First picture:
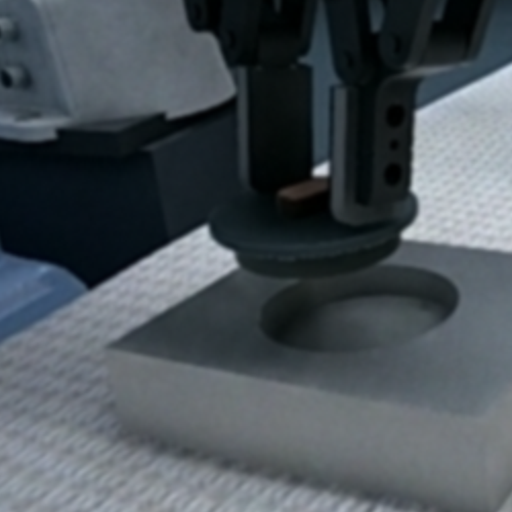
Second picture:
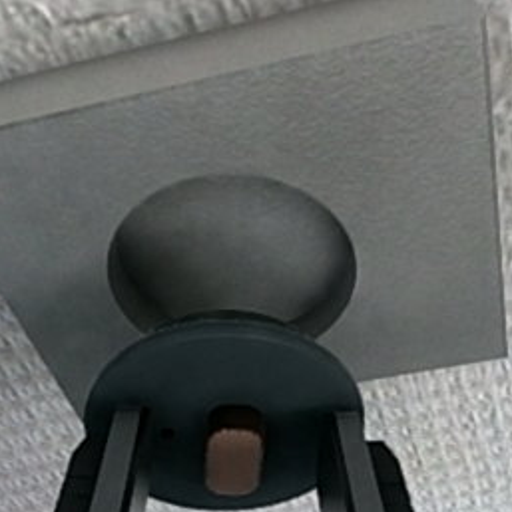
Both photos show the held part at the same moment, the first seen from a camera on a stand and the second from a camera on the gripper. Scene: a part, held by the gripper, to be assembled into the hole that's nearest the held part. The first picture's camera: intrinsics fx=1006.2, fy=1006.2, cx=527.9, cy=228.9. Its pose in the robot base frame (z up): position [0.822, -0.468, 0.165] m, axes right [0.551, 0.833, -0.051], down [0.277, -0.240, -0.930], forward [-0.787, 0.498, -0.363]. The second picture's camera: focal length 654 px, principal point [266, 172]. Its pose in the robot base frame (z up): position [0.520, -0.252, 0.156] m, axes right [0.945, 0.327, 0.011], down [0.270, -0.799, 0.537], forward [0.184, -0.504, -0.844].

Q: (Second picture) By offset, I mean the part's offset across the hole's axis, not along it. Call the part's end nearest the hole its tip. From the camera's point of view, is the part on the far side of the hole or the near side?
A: The far side

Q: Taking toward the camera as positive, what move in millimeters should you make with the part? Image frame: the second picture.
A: 12.2 mm

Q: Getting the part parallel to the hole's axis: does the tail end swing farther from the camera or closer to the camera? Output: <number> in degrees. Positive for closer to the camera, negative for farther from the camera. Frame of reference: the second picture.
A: -0.8

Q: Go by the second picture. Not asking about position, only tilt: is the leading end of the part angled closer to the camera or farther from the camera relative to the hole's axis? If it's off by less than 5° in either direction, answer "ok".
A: ok
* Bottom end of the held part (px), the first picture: [319, 246]
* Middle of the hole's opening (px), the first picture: [359, 304]
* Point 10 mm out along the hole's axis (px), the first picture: [356, 275]
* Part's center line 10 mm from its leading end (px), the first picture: [315, 215]
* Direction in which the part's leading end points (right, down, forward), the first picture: [0.03, 0.93, 0.36]
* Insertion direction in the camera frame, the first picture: [0.05, 0.93, 0.36]
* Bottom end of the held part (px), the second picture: [226, 385]
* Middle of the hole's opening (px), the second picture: [232, 277]
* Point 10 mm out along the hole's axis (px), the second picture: [230, 305]
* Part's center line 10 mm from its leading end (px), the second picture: [225, 422]
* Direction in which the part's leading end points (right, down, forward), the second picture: [-0.03, -0.53, 0.85]
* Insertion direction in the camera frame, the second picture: [-0.01, -0.54, 0.84]
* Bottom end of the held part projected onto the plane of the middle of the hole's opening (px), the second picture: [230, 312]
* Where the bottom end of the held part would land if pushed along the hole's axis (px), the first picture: [329, 318]

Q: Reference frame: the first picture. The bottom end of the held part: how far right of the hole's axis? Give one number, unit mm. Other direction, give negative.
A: -9.9

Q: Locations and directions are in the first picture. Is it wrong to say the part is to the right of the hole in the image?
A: Yes
